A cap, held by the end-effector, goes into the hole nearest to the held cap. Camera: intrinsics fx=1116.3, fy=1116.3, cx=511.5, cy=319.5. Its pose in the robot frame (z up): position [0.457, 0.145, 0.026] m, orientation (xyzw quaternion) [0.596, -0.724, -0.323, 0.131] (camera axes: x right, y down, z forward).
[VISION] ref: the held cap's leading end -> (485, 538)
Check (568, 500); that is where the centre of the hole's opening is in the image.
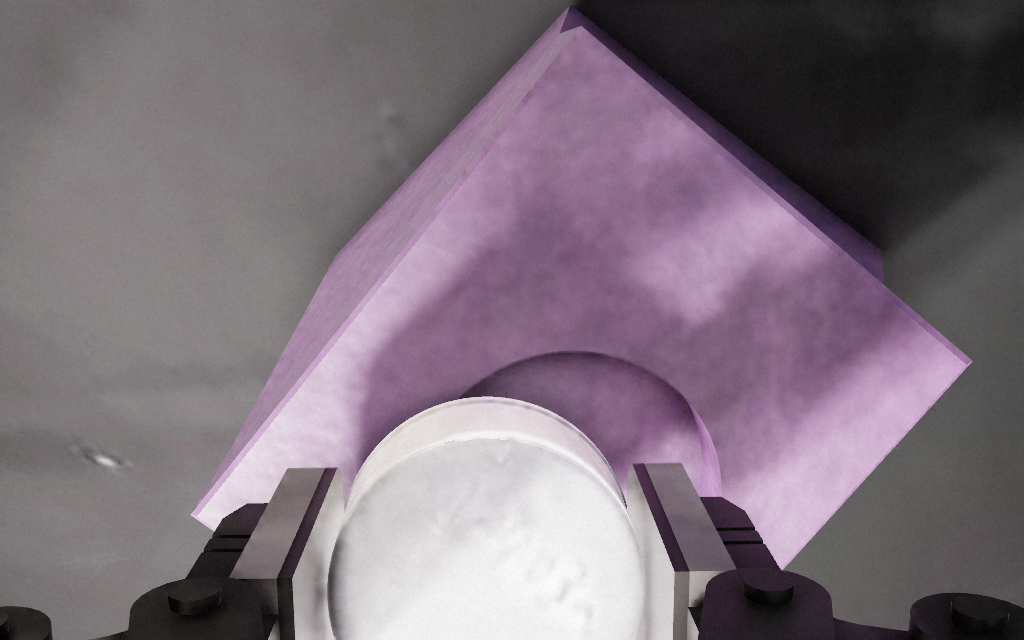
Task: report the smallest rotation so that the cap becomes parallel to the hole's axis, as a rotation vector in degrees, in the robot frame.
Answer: [-1, -7, -2]
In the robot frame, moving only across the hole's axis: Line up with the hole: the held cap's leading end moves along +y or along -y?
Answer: -y
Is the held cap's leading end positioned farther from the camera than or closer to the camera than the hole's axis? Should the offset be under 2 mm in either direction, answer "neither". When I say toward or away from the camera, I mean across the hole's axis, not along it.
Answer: neither
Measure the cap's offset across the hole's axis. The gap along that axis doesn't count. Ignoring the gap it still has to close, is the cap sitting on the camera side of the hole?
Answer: No
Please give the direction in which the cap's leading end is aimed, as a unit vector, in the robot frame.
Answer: [-0.49, 0.34, -0.80]
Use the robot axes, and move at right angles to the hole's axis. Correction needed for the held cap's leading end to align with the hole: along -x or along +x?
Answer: -x
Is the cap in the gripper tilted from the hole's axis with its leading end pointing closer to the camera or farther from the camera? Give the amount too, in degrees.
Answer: 7° farther
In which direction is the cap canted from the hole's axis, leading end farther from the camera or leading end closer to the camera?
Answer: farther
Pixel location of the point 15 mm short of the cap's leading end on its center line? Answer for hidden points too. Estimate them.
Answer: (487, 572)
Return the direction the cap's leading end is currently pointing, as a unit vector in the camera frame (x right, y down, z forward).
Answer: [-0.04, -0.09, 1.00]
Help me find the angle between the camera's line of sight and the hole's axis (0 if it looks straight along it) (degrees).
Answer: 22
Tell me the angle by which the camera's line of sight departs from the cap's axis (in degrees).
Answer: 16
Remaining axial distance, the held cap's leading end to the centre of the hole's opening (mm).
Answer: 6.3 mm
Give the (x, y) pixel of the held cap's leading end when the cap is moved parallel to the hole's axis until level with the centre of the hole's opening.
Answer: (484, 521)
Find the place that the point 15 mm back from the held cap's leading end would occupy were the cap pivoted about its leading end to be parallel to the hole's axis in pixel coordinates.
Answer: (488, 586)
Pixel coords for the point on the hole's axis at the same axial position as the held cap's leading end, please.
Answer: (573, 517)
